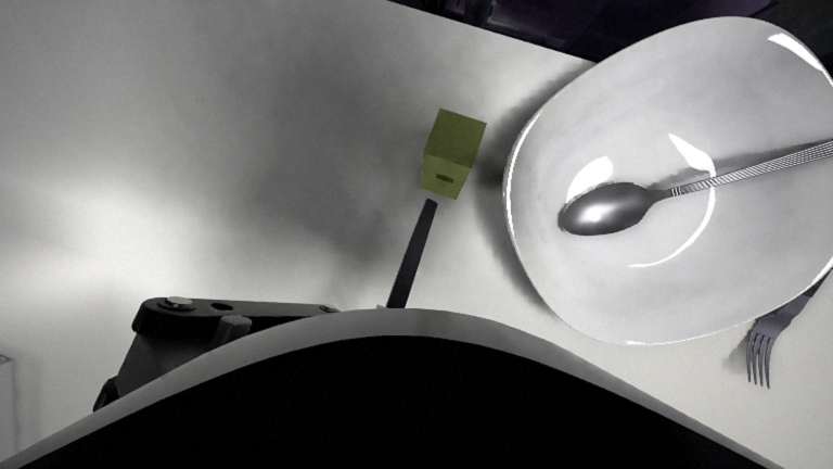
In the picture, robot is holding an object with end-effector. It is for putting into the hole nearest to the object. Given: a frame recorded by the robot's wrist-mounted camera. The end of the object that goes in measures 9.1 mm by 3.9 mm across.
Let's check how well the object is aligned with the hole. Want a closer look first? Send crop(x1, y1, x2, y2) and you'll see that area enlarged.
crop(390, 140, 500, 250)
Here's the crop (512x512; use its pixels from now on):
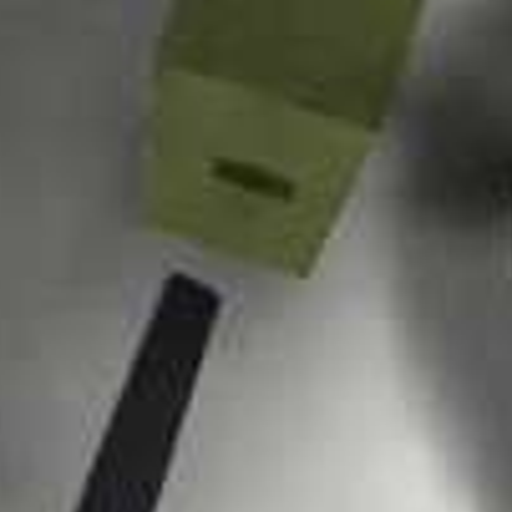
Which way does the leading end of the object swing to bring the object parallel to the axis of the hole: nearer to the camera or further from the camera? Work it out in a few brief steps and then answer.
If it were straight, the object would be seen about 70° from end-on
It's seen about 64° from end-on
Its back end leans 70 - 64 = 6° nearer to the camera, so its leading end points further from the camera
Answer: nearer
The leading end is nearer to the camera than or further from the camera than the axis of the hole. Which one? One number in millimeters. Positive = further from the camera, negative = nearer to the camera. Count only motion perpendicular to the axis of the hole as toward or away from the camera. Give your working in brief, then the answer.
Leading end at x=196, y=282, hole at x=253, y=179
Gap along the axis ≈ 20.7 mm
Pushed straight in, it lands at x=241, y=156
Its miss has a component of 16.9 px nearer to the camera
Scale that way ≈ 2.99 px/mm
Offset = 16.9 / 2.99 = 5.7 mm
Answer: -5.7
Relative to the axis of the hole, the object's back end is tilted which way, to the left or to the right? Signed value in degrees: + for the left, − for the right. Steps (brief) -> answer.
Leading end at x=196, y=282
20 mm back along its center line: x=152, y=406
If it were straight, that would be at x=150, y=409
The difference has a component of 0.9 px to the right
At about 7.18 px/mm, that's 0.9 / 7.18 = 0.1 mm
Its back end leans asin(0.1 / 20) = 0° that way
Answer: 0
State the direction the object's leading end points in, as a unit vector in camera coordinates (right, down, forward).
[0.32, -0.90, 0.30]
